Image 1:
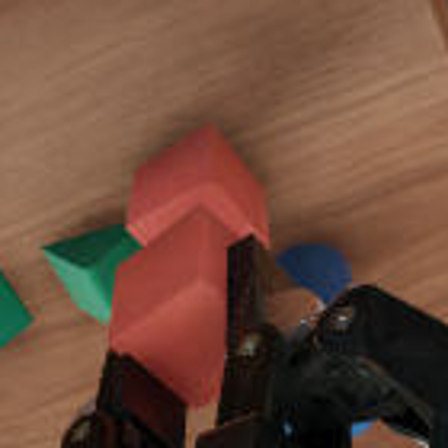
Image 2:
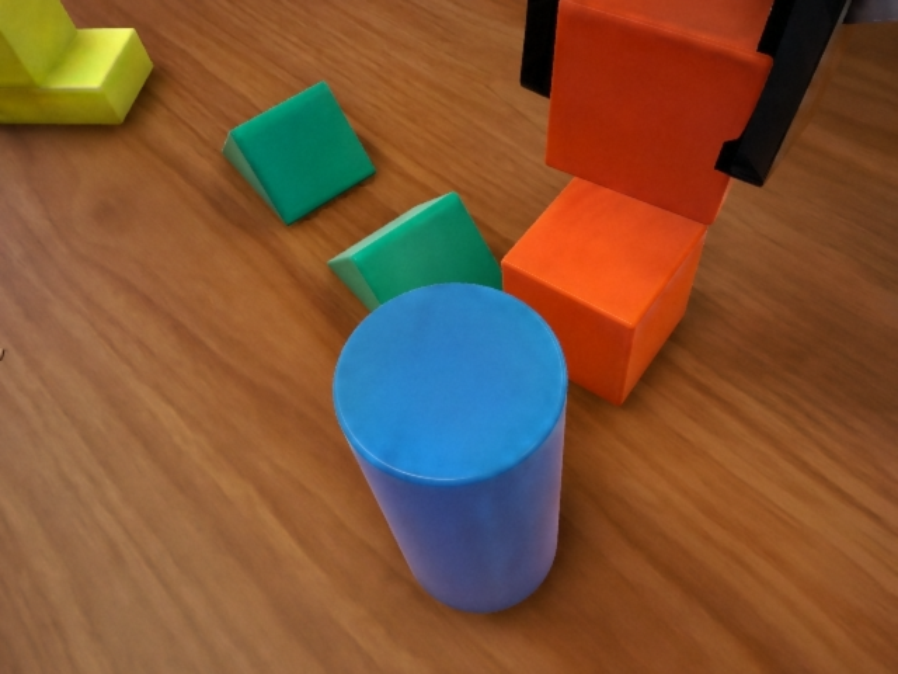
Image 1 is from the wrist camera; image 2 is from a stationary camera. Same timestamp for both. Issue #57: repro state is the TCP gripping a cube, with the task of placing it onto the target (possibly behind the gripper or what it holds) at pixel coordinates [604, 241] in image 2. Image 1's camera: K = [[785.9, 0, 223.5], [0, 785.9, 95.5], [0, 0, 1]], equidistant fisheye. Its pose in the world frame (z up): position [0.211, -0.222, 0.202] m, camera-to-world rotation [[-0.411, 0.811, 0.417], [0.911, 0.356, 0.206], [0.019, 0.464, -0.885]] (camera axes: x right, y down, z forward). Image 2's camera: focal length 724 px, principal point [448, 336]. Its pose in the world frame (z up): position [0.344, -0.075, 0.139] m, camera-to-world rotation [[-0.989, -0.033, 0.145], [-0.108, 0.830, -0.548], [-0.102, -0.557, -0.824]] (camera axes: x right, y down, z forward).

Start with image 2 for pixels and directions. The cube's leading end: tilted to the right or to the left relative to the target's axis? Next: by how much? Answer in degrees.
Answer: 4° left
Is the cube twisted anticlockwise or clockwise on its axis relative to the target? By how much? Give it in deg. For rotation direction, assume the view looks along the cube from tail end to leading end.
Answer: 6° anticlockwise
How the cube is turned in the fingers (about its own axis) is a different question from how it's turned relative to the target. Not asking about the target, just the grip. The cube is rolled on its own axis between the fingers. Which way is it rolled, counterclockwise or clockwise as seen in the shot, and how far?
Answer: Counterclockwise, 5°
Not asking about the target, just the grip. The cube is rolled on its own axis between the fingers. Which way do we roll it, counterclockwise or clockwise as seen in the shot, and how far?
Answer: Clockwise, 5°
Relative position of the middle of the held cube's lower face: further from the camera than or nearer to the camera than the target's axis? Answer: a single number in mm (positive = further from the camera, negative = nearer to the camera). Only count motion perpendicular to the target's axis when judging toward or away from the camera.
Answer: 3.9
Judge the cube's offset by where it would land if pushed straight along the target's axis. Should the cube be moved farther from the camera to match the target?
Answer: No
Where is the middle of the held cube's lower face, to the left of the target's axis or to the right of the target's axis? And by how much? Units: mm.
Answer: 6.8 mm right
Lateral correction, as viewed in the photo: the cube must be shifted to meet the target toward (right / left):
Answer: Left
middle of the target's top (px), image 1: [198, 239]
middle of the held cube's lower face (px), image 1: [198, 270]
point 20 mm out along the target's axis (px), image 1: [198, 287]
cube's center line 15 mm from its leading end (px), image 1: [199, 308]
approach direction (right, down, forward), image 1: [-0.02, -0.46, 0.89]
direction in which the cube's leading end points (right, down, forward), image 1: [-0.05, -0.42, 0.91]
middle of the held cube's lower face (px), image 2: [658, 140]
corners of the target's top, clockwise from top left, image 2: [579, 167], [711, 222], [634, 329], [498, 260]
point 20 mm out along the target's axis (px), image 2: [613, 163]
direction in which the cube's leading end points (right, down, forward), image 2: [0.04, 0.55, 0.84]
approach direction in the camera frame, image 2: [0.10, 0.56, 0.82]
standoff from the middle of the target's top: 22.3 mm
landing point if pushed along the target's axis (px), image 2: [642, 230]
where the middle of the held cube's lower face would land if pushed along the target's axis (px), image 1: [198, 216]
